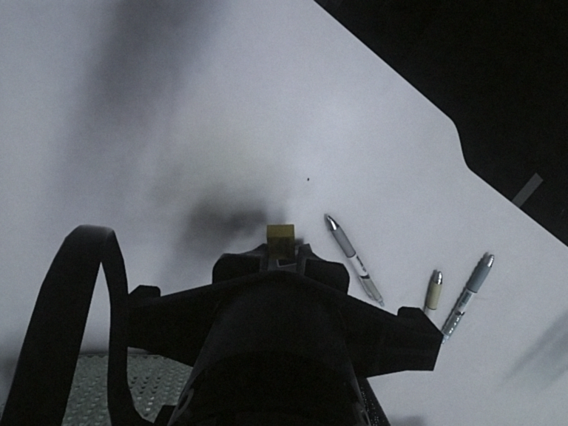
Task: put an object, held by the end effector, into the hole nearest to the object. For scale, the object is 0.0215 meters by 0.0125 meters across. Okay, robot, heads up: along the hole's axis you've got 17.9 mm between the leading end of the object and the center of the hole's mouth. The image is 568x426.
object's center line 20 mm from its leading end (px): [281, 239]

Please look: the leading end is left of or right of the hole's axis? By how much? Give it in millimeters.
7.3 mm left

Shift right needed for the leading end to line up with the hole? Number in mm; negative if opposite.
+7.3

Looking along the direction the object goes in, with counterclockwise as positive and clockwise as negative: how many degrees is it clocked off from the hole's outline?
-9.3°

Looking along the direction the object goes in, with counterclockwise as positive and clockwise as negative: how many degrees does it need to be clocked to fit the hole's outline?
9.3°

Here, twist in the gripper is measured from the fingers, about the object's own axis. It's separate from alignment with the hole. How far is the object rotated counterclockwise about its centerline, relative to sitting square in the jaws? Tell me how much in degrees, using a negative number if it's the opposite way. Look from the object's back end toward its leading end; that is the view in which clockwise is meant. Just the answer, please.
+4.9

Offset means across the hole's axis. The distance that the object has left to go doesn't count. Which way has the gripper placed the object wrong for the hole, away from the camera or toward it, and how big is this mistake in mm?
Toward the camera, 10.2 mm.

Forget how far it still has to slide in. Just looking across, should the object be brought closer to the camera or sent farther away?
farther away
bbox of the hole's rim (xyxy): [276, 250, 304, 266]
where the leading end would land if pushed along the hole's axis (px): [283, 266]

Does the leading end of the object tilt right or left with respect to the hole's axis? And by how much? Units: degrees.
0.0°
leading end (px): [282, 253]
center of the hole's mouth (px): [290, 257]

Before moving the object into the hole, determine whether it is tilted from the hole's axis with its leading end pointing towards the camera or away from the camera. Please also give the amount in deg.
9.5° away
